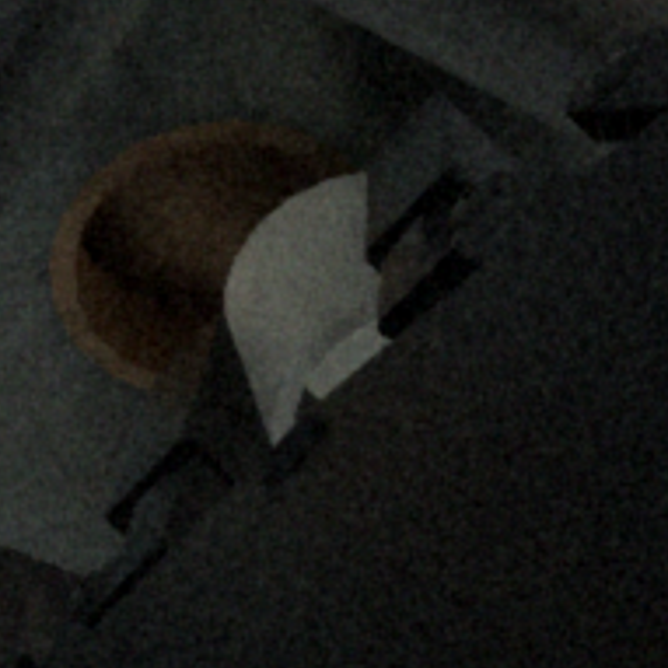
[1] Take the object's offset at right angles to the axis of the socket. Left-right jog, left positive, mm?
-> 9 mm

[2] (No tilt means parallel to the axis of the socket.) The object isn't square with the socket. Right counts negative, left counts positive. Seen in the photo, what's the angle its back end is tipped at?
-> -7.8°

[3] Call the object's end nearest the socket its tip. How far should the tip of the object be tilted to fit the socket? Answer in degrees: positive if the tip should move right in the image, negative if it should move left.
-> +7.8°

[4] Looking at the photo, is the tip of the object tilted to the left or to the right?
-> To the left.
